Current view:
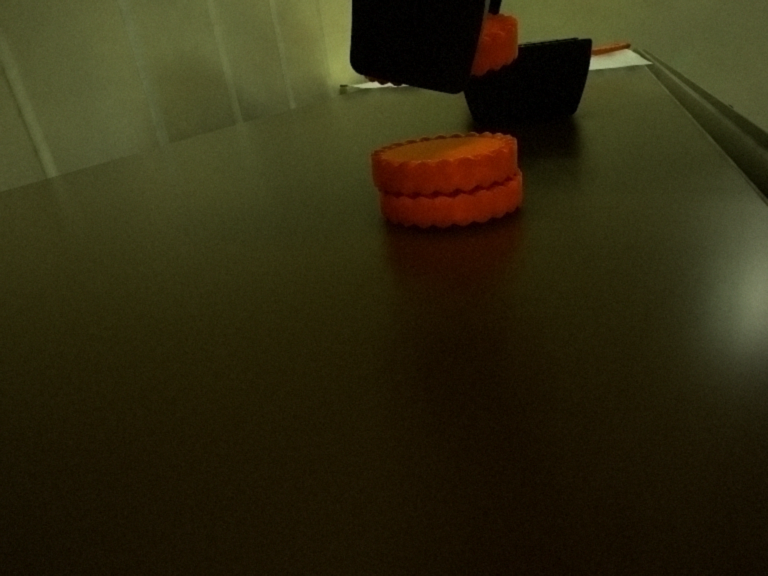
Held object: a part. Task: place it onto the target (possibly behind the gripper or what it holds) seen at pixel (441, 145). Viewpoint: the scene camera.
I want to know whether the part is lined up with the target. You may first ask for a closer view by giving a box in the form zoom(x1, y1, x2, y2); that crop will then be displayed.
zoom(320, 0, 600, 280)
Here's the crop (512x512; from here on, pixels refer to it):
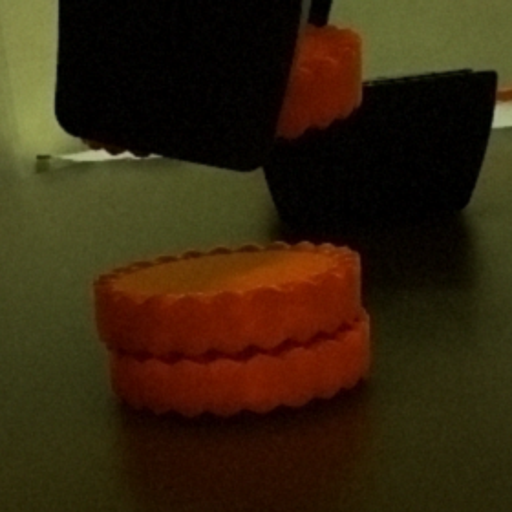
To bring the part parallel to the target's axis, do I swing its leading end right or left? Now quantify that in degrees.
Left, 1 degree
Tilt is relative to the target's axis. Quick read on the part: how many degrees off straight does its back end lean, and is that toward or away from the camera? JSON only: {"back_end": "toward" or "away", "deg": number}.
{"back_end": "toward", "deg": 10}
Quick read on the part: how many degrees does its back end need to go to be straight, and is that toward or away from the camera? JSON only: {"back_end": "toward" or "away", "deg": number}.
{"back_end": "away", "deg": 10}
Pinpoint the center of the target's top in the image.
[222, 266]
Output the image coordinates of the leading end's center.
[218, 118]
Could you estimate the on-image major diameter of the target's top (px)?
272 px
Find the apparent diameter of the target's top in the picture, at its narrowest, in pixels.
48 px
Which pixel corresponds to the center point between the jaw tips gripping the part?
[200, 107]
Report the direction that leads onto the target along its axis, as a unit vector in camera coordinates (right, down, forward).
[0.12, 0.90, 0.41]
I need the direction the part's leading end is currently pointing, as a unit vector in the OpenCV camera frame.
[0.14, 0.81, 0.56]
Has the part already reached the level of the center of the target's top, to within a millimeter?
No
